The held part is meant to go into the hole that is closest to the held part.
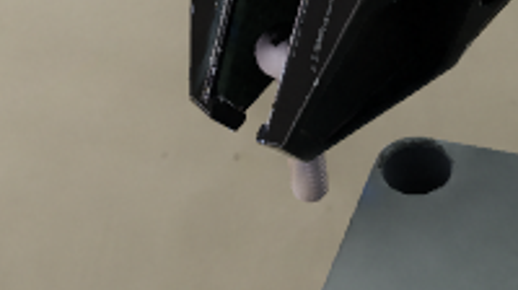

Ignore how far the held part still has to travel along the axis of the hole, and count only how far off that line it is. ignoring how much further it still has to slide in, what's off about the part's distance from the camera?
it's too close

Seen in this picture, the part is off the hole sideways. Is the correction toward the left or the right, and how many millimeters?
Toward the right, 12 mm

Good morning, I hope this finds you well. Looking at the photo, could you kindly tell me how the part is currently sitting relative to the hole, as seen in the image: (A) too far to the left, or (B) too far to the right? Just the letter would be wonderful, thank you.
A

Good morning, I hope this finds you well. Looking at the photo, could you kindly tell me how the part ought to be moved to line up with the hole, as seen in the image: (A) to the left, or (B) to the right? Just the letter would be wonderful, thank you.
B
